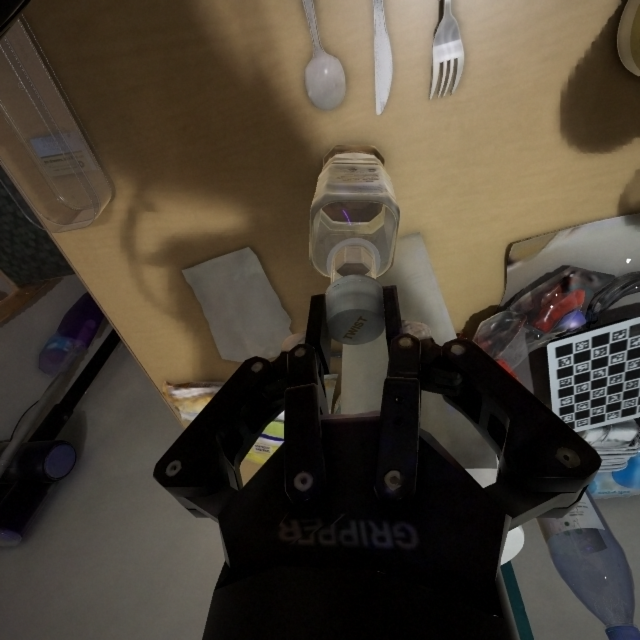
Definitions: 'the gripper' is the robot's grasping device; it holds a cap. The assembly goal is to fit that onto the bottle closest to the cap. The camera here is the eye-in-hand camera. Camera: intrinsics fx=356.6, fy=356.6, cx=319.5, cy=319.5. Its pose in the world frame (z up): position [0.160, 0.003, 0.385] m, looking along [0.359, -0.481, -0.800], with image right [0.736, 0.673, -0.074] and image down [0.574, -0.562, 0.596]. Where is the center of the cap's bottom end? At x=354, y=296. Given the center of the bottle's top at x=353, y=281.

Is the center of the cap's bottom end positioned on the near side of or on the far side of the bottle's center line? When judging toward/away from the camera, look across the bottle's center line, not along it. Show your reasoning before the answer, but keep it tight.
Leading end at x=354, y=296, bottle at x=353, y=281
Gap along the axis ≈ 11.6 mm
Pushed straight on, it lands at x=354, y=285
Its miss has a component of 3.7 px to the far side
Scale that way ≈ 1.56 px/mm
Offset = 3.7 / 1.56 = 2.4 mm
Answer: far side
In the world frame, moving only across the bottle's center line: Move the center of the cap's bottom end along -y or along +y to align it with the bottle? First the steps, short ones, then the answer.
Move right ≈ -0.5 mm, along [0.70, 0.72, 0.00]
Move to the far side ≈ -2.4 mm, along [0.72, -0.70, 0.00]
y: -0.5 × 0.72 + -2.4 × -0.7 = 1.3 mm
Answer: +y
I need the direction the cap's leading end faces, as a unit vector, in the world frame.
[-0.19, 0.15, -0.97]
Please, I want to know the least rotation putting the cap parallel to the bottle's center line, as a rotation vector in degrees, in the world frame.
[-8, -11, 0]
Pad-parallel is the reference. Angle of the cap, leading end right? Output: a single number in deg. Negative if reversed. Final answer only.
0
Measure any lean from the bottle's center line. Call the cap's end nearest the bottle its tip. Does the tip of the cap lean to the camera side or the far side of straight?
It leans to the camera side, by 14°.
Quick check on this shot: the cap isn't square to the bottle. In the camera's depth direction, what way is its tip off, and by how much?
Toward the camera, 14°
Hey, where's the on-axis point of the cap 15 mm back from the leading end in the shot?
x=355, y=318
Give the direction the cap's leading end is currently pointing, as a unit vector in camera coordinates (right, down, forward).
[0.03, -0.77, 0.64]
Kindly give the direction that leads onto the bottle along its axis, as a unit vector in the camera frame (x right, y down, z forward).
[0.07, -0.60, 0.80]
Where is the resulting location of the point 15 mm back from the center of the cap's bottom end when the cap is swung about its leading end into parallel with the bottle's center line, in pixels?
x=354, y=312
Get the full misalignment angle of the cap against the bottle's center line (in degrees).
14
